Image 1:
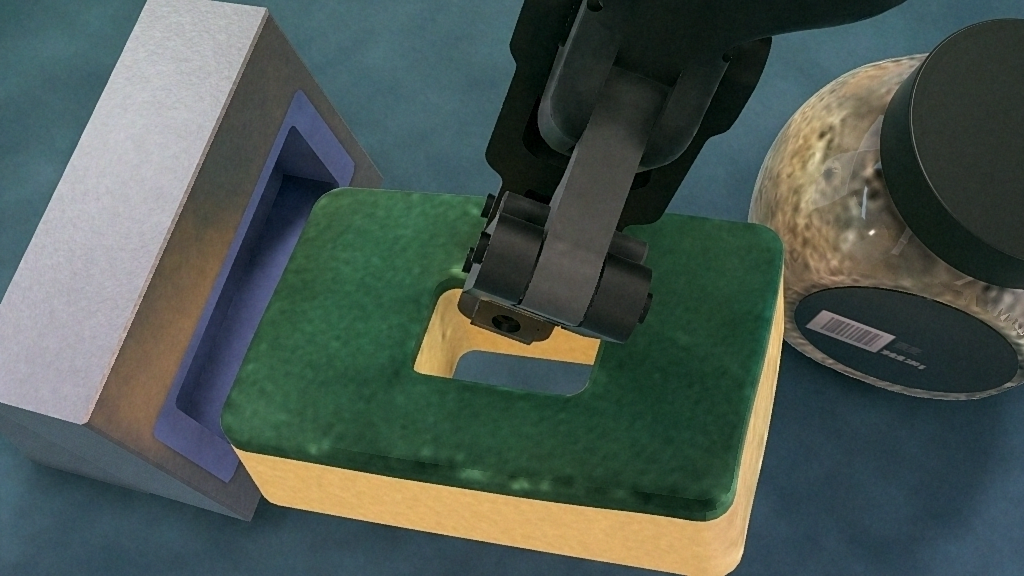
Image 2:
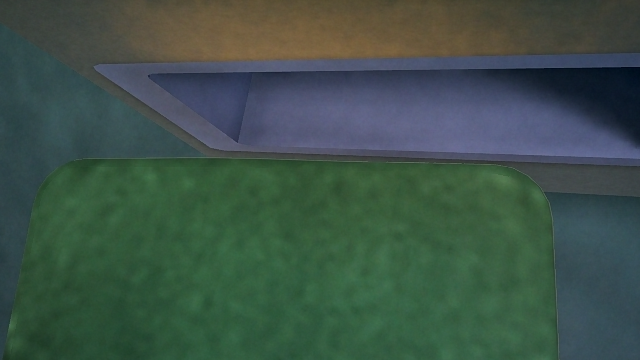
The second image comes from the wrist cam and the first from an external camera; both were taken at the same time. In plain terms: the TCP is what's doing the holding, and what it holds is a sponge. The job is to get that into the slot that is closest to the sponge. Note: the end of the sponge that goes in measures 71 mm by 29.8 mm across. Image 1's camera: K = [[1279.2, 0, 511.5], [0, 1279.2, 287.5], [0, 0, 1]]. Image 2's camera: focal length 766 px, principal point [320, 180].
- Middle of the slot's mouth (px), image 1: [263, 286]
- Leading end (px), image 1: [287, 336]
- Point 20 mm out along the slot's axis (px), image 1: [336, 302]
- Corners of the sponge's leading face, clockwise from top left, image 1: [316, 190], [350, 266], [255, 489], [210, 421]
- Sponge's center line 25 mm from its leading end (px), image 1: [386, 349]
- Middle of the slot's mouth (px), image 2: [396, 115]
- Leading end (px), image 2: [302, 186]
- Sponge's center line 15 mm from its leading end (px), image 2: [293, 284]
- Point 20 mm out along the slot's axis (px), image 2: [376, 242]
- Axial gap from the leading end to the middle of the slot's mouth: 13.1 mm
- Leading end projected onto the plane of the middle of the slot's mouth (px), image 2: [317, 105]
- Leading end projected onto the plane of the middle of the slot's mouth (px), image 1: [239, 325]
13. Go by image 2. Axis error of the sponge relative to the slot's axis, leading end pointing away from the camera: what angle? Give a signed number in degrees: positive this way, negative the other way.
1
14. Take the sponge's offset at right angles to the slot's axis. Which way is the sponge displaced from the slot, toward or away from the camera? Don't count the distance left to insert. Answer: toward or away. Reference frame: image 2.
away
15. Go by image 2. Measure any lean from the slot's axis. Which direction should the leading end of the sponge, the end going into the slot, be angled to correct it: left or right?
right
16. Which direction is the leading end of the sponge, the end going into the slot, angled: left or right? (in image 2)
left
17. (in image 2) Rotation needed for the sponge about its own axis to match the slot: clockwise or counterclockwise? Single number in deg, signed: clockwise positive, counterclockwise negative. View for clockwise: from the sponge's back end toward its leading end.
-14
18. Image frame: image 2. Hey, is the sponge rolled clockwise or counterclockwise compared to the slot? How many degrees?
14 degrees clockwise
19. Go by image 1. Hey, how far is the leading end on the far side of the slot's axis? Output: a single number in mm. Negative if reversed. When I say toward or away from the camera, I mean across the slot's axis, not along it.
-6.9
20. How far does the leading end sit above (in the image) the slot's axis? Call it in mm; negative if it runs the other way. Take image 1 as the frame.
-10.2
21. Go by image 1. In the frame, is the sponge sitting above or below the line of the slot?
Below
